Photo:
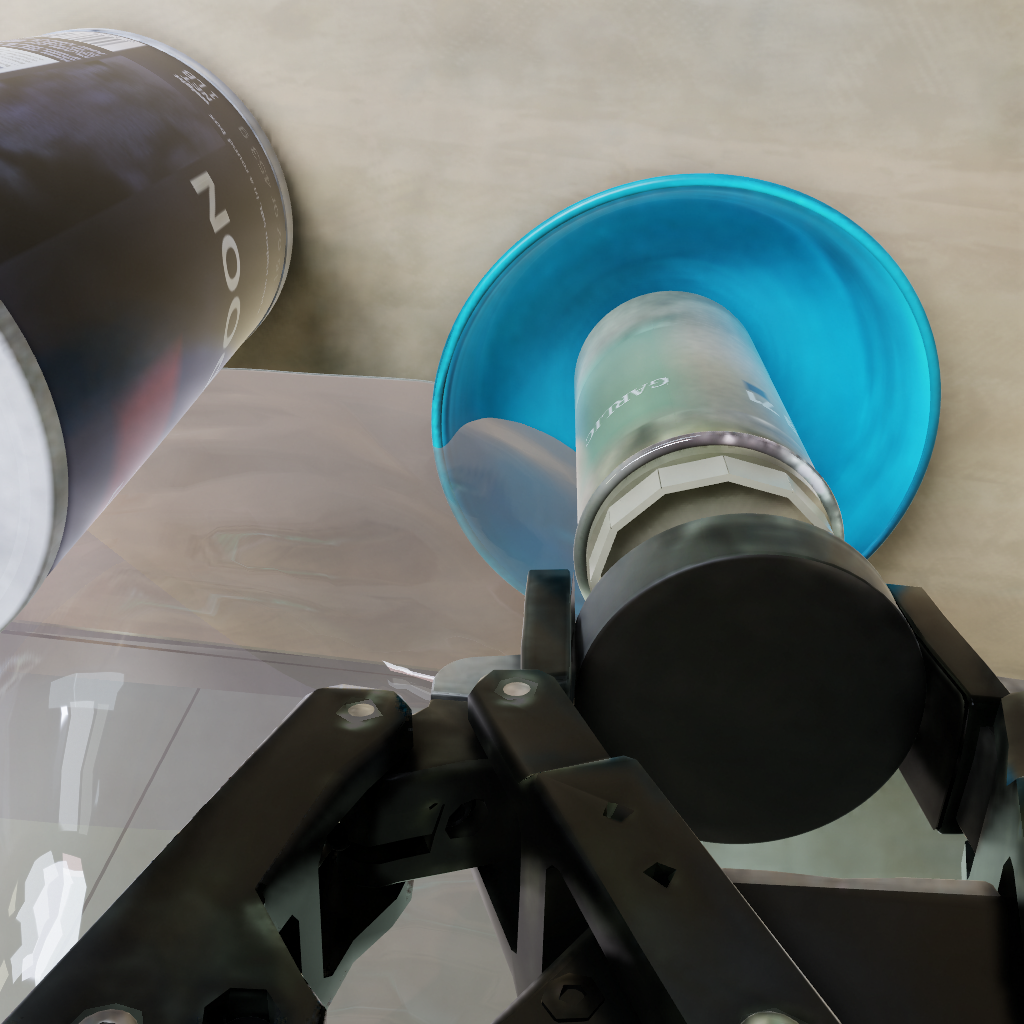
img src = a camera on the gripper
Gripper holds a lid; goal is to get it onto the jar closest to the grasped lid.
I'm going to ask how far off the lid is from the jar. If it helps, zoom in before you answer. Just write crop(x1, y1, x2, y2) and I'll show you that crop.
crop(440, 350, 970, 880)
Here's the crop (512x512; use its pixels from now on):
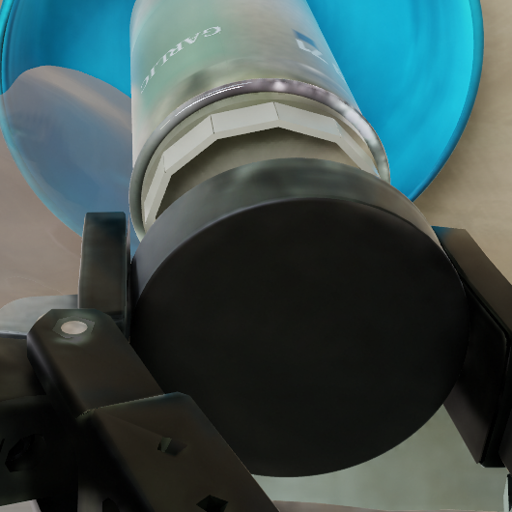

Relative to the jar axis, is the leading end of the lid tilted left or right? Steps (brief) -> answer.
Leading end at [283, 301]
10 mm back along its center line: [294, 338]
If it were straight, that would be at [293, 342]
The difference has a component of 2.1 px right
At about 6.86 px/mm, that's 2.1 / 6.86 = 0.3 mm
Its back end leans asin(0.3 / 10) = 2° that way, so its leading end points left
Final answer: left

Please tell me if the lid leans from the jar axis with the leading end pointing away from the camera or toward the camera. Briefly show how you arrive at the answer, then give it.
Leading end at [283, 301]
10 mm back along its center line: [294, 338]
If it were straight, that would be at [293, 342]
The difference has a component of 3.5 px toward the camera
At about 5.29 px/mm, that's 3.5 / 5.29 = 0.7 mm
Its back end leans asin(0.7 / 10) = 4° that way, so its leading end points away from the camera
Final answer: away

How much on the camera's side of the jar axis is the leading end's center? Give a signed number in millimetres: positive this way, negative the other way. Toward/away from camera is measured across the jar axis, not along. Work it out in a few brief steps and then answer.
Leading end at [283, 301], jar at [265, 227]
Gap along the axis ≈ 27.2 mm
Pushed straight on, it lands at [260, 210]
Its miss has a component of 18.0 px toward the camera
Scale that way ≈ 4.61 px/mm
Offset = 18.0 / 4.61 = 3.9 mm
Final answer: 3.9
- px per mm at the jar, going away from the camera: 4.6
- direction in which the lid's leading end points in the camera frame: [0.03, -0.41, 0.91]
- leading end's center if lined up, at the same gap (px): [288, 320]
